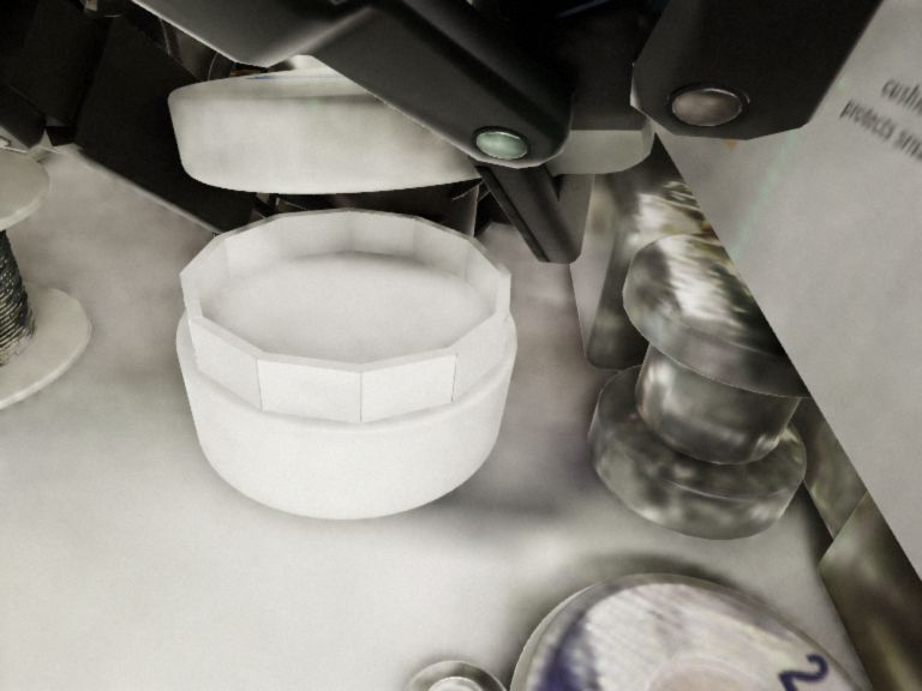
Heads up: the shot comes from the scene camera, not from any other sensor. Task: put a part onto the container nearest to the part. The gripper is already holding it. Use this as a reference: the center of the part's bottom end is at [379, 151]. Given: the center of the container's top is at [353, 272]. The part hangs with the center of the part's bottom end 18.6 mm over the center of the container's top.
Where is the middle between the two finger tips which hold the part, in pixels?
[402, 209]
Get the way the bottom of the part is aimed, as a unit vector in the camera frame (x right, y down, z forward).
[0.05, 0.89, 0.46]
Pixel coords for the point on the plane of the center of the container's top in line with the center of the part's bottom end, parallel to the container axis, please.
[377, 247]
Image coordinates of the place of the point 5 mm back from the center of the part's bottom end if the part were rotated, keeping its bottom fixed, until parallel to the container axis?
[379, 121]
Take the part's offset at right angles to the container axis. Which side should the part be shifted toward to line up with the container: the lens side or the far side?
the lens side
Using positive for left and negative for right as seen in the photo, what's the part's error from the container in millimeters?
-4 mm
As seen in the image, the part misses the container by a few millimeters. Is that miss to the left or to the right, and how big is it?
To the right, 4 mm
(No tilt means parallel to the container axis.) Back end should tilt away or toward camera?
toward
